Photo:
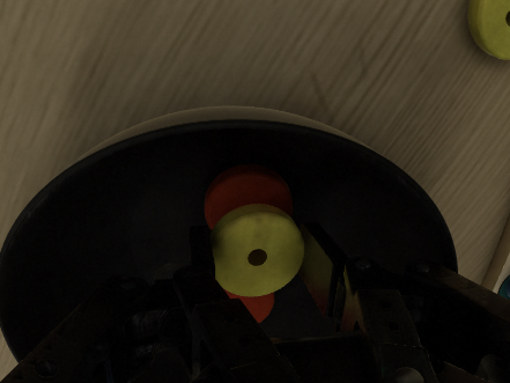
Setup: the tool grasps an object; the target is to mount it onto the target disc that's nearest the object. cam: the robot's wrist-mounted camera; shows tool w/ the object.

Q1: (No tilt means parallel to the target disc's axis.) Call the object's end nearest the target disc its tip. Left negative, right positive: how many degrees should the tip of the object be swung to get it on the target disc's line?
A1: 6°
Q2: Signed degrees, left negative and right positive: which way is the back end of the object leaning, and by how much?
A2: +6°
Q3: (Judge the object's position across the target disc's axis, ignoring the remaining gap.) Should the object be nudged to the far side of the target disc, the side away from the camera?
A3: No
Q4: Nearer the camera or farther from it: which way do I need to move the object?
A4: Nearer the camera.
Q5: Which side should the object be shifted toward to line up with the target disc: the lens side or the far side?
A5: the lens side
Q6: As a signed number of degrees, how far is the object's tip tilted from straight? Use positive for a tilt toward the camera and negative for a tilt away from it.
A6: -7°
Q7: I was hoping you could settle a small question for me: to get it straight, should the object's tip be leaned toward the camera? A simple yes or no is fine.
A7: Yes
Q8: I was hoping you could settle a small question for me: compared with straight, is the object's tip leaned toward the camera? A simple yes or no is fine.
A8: No
